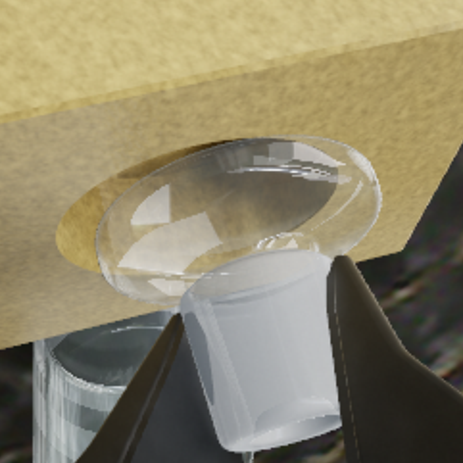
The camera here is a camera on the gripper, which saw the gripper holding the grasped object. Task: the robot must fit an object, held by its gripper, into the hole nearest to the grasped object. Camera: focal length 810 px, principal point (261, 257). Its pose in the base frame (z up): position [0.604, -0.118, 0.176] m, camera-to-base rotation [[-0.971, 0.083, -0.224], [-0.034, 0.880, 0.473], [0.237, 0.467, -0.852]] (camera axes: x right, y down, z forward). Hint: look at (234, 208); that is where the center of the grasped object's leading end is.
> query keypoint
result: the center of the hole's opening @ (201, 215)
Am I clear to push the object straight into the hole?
No. Shift the object 4.7 mm left and 4.0 mm away from the camera. Then guide it straight in.

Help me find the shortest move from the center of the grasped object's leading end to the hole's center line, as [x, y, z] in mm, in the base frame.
[3.5, 4.2, -2.9]

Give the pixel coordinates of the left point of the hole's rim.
(62, 254)

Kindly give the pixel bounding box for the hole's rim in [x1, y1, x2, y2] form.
[55, 138, 338, 275]

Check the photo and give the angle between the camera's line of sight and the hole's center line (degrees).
66°

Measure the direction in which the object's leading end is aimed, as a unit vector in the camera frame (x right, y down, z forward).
[-0.26, -0.89, 0.36]

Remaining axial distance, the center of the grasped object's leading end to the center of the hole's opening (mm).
2.1 mm

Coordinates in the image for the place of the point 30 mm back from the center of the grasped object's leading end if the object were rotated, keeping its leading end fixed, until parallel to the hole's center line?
(297, 426)

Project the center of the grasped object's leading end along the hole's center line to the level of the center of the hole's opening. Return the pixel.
(230, 195)
